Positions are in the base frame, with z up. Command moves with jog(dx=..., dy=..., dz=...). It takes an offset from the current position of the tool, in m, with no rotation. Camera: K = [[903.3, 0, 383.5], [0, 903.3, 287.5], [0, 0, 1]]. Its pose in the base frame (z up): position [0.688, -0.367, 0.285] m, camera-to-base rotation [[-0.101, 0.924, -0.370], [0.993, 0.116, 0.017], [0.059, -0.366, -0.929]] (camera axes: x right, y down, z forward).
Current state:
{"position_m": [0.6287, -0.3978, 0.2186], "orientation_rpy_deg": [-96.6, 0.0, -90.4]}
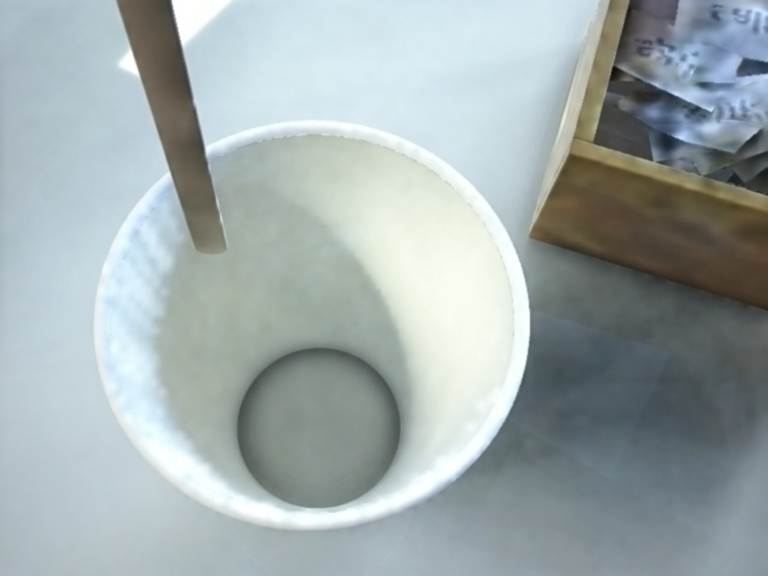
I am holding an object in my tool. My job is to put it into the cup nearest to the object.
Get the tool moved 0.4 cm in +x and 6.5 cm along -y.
jog(dx=0.0040, dy=-0.0650, dz=0.0000)
